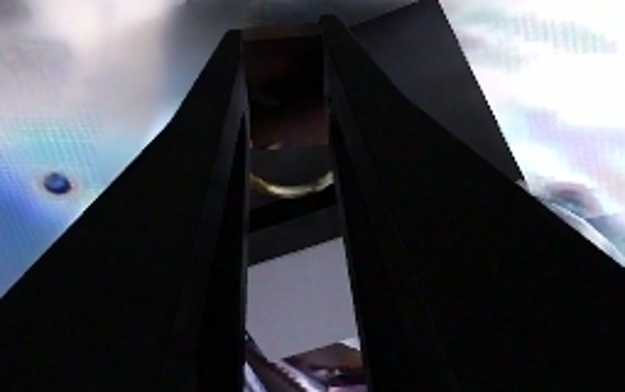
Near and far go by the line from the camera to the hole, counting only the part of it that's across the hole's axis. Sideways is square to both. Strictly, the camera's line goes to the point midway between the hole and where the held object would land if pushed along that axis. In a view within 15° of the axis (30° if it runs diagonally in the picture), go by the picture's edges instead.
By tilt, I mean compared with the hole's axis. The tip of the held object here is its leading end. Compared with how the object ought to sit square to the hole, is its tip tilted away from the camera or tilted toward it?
Away from the camera
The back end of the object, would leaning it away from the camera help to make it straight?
Yes
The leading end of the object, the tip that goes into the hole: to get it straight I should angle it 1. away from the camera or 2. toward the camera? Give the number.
2
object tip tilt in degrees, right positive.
-16
